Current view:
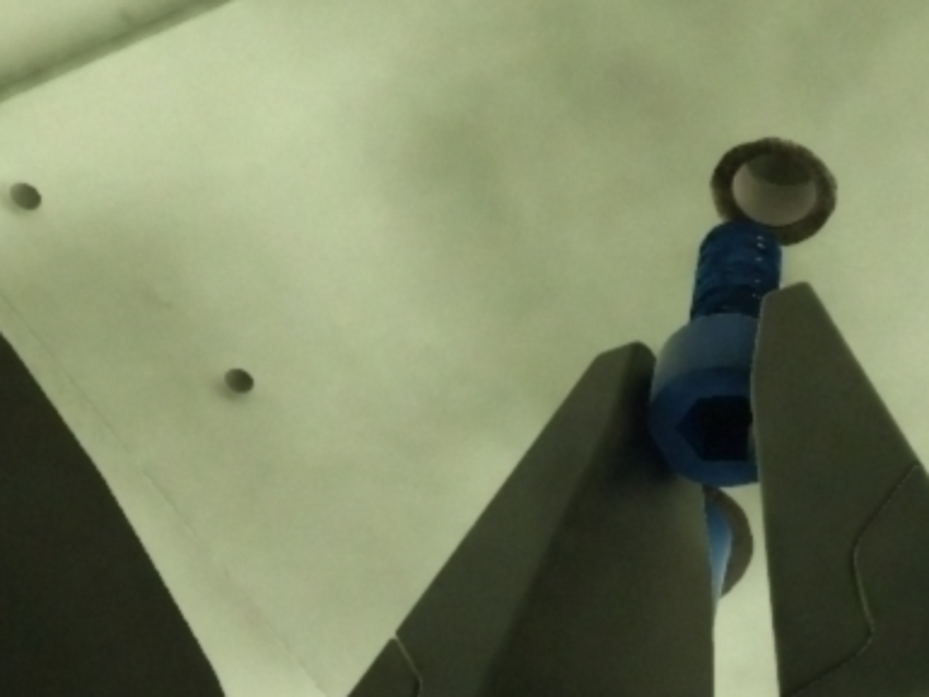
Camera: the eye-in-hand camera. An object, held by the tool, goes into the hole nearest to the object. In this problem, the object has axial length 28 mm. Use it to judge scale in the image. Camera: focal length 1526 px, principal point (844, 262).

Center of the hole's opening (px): (773, 192)
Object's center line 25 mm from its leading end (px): (725, 408)
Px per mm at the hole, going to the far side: 8.5
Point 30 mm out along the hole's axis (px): (735, 355)
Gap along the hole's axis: 13.0 mm
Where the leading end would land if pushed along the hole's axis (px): (756, 189)
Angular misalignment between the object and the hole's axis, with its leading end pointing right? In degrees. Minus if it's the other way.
-4
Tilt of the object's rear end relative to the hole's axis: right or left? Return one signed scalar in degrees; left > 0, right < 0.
-4
